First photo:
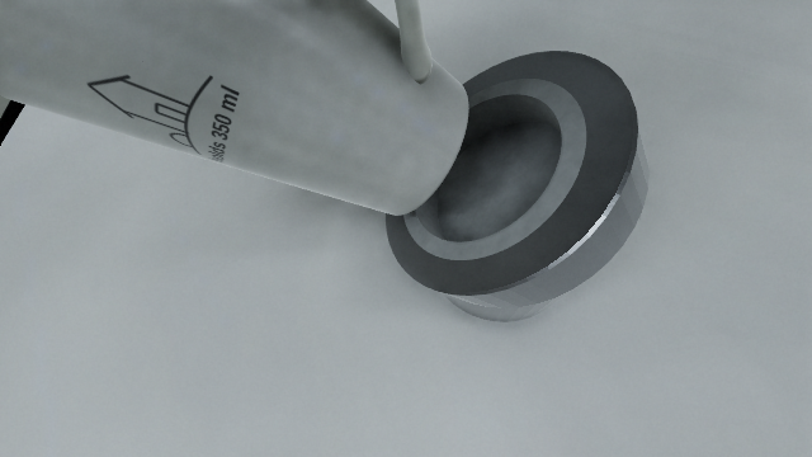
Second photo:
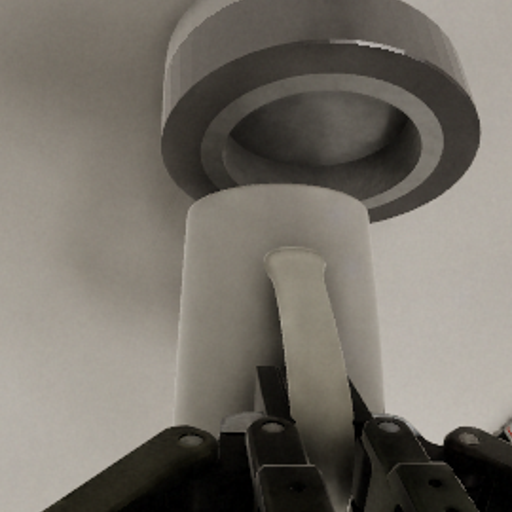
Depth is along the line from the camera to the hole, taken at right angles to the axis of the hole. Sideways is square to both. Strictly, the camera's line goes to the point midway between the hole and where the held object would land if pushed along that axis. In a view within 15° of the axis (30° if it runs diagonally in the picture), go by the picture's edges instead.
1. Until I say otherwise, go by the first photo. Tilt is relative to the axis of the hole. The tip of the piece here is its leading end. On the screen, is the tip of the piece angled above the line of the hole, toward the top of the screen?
Yes
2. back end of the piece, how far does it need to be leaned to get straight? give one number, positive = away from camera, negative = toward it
-7°
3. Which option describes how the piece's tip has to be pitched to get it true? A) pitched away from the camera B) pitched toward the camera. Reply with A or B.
A
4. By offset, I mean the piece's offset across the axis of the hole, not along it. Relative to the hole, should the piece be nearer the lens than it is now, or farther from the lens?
Nearer
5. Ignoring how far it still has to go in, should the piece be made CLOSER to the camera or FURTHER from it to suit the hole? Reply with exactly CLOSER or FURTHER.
CLOSER
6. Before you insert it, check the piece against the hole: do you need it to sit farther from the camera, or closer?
Closer
